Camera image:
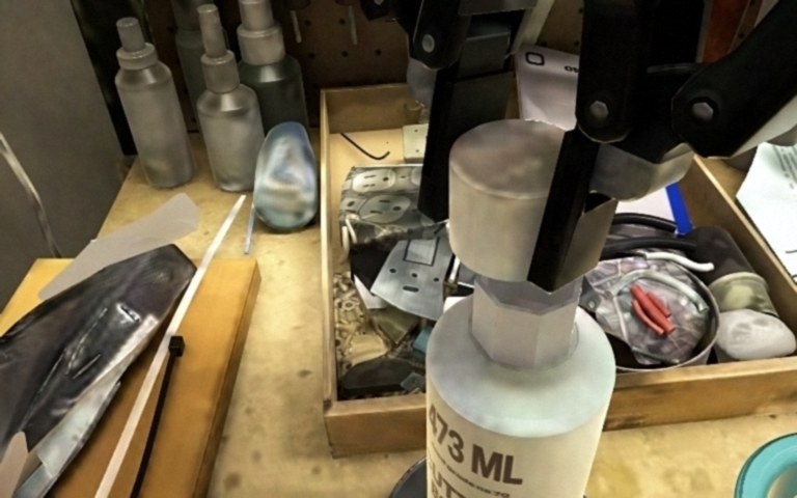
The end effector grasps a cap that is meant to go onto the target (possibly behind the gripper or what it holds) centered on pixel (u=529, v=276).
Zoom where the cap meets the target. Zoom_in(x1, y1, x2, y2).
zoom_in(400, 120, 640, 360)
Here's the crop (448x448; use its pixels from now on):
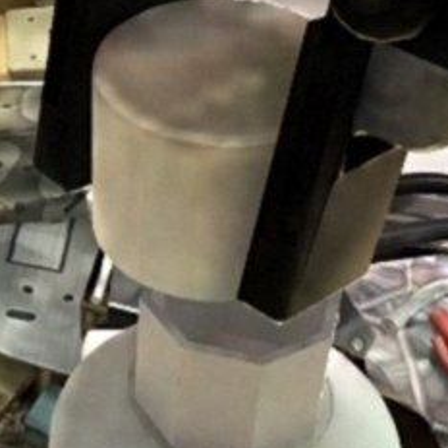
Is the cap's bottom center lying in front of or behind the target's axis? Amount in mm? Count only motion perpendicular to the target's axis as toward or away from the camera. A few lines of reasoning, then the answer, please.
Bottom at (211, 221), target at (242, 290)
Gap along the axis ≈ 4.1 mm
Pushed straight on, it lands at (209, 244)
Its miss has a component of 42.6 px away from the viewer
Scale that way ≈ 4.93 px/mm
Offset = 42.6 / 4.93 = 8.6 mm
=> 8.6 mm behind
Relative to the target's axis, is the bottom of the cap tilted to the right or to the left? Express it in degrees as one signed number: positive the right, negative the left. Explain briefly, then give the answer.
Bottom at (211, 221)
20 mm back along its center line: (221, 99)
If it were straight, that would be at (223, 99)
The difference has a component of 2.5 px to the left
At about 8.06 px/mm, that's 2.5 / 8.06 = 0.3 mm
Its top leans asin(0.3 / 20) = 1° that way, so its bottom points to the right
=> 1
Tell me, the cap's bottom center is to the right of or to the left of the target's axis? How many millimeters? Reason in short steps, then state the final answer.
Bottom at (211, 221), target at (242, 290)
Gap along the axis ≈ 4.1 mm
Pushed straight on, it lands at (209, 244)
Its miss has a component of 38.0 px to the left
Scale that way ≈ 7.51 px/mm
Offset = 38.0 / 7.51 = 5.1 mm
=> 5.1 mm left
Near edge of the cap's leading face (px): (200, 303)
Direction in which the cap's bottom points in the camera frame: [0.05, 0.76, 0.65]
